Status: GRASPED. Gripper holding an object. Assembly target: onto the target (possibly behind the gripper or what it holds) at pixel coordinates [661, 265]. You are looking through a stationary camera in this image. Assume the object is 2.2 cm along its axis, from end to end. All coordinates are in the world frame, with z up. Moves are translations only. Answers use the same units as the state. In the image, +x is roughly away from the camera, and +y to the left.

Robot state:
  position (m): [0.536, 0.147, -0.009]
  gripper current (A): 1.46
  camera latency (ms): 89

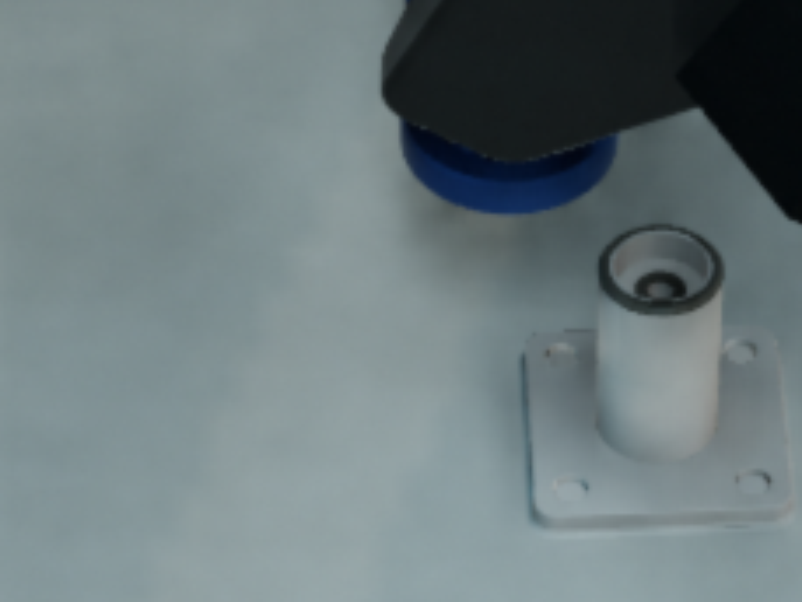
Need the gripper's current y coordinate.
0.147 m

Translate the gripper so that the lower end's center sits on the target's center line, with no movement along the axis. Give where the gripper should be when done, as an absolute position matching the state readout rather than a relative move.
[0.530, 0.137, -0.009]

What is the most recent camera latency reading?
89 ms
